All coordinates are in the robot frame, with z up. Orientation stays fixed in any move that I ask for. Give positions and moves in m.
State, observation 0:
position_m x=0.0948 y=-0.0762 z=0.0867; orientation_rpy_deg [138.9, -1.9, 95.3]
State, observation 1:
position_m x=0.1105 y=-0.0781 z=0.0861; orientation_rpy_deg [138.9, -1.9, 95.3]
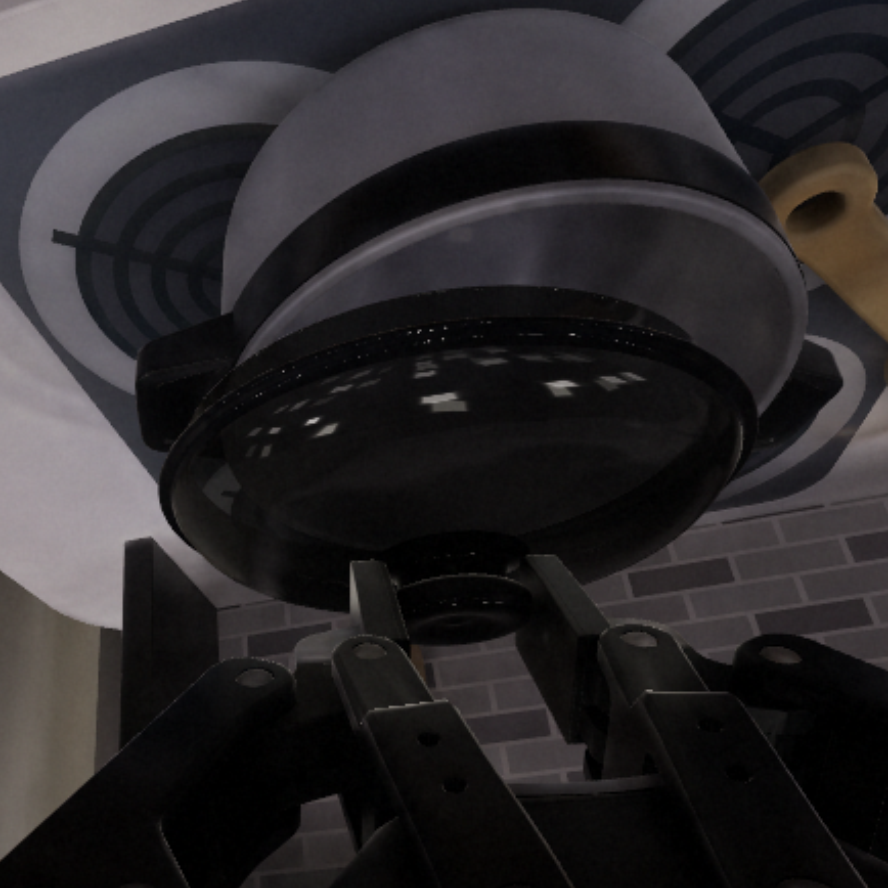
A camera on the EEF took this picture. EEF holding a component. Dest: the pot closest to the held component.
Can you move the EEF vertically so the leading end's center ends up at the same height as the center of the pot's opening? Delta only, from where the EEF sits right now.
x=0.0000 y=0.0000 z=-0.0080
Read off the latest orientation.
[138.9, -1.9, 95.3]
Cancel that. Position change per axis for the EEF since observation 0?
x=0.0157 y=-0.0019 z=-0.0006
